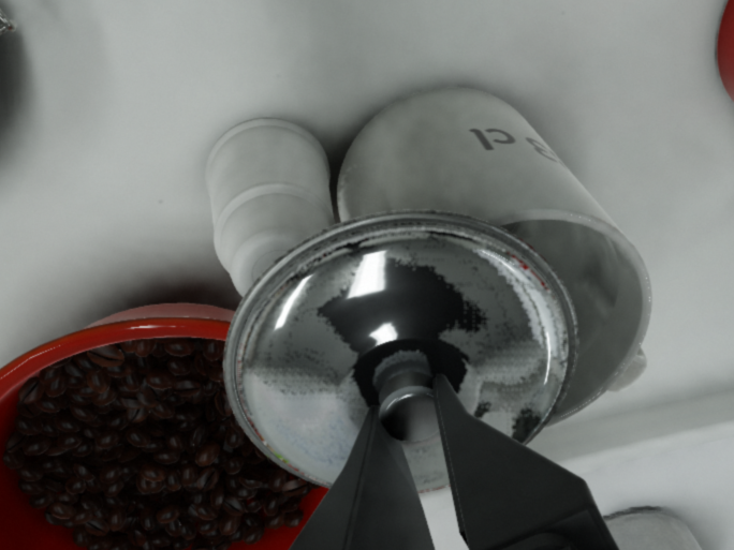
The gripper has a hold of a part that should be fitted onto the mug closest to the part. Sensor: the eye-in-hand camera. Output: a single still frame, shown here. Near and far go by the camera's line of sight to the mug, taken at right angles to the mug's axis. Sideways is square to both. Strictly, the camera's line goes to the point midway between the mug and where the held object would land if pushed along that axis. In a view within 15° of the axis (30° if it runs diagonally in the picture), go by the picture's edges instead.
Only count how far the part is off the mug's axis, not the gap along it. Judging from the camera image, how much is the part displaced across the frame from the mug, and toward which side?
32.7 mm toward the left

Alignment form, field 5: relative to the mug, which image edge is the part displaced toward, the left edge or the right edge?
Left edge

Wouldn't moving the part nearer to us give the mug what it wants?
No

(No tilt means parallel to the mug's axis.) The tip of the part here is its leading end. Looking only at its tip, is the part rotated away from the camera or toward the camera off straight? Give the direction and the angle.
Away from the camera, 2°

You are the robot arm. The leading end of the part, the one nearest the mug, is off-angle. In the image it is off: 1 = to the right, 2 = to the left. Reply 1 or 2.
1

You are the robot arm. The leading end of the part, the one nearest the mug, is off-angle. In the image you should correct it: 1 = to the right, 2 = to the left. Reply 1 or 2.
2
